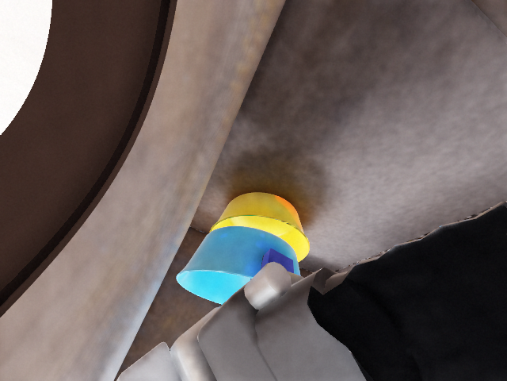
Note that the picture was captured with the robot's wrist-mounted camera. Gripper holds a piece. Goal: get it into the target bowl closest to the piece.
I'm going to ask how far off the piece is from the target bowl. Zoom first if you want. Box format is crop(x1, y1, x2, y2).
crop(130, 100, 340, 310)
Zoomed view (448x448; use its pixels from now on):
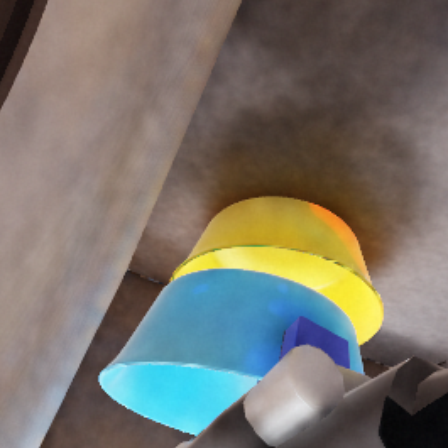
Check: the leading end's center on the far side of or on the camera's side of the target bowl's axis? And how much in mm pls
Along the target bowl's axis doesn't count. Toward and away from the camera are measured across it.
camera's side, 15.5 mm
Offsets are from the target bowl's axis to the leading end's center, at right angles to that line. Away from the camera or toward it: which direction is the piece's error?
Toward the camera.
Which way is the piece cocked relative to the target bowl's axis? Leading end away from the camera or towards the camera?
towards
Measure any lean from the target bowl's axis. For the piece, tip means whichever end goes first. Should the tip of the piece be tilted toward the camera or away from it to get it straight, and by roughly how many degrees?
Away from the camera, 3°
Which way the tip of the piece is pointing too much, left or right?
It points too much to the right.
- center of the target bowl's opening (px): (272, 310)
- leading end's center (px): (256, 318)
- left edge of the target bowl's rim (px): (172, 295)
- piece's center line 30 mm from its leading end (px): (243, 381)
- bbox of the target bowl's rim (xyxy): [173, 246, 378, 356]
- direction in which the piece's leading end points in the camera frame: [0.18, -0.71, 0.68]
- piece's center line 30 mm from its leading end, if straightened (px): (247, 380)
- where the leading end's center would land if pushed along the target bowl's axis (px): (260, 293)
